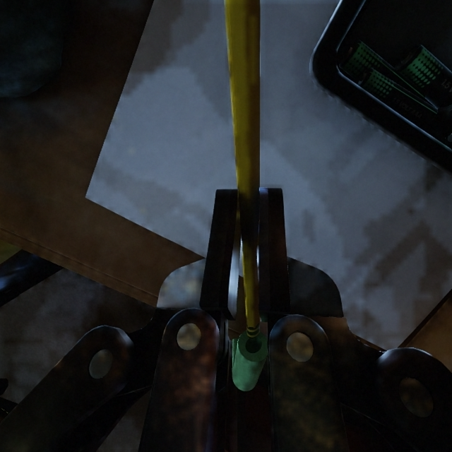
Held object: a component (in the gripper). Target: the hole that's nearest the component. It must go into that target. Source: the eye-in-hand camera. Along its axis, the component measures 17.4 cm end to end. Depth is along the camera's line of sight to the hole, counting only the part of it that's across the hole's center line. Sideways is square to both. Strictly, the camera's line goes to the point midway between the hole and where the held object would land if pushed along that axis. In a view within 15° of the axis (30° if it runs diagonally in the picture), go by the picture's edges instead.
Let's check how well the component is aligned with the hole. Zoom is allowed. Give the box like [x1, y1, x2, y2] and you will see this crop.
[200, 280, 300, 380]
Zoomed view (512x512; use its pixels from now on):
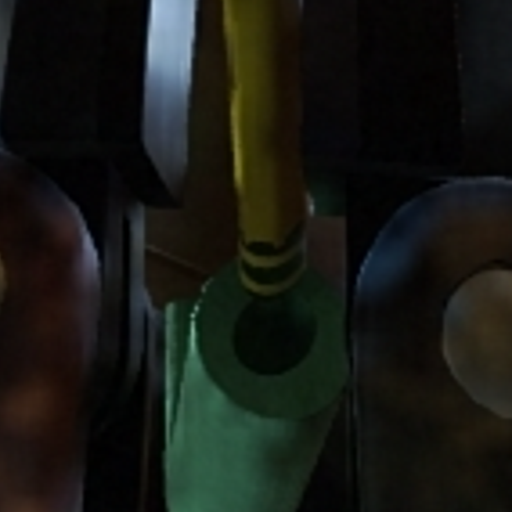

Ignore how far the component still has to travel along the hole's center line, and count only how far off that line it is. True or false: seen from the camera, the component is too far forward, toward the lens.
False

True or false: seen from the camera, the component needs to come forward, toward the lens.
True

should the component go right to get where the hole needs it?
yes

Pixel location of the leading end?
[276, 276]

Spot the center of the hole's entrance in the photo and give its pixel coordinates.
[274, 331]

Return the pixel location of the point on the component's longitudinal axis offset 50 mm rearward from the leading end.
[267, 15]

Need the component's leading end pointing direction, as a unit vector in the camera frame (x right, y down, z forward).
[0.09, 0.78, 0.62]

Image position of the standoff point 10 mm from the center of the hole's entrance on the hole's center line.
[285, 292]

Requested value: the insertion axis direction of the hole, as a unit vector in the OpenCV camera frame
[-0.05, 0.77, 0.63]

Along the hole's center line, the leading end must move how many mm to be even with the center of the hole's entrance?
2 mm

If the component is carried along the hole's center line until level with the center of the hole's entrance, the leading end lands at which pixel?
[274, 284]

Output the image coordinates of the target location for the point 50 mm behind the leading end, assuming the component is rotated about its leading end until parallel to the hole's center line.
[345, 18]
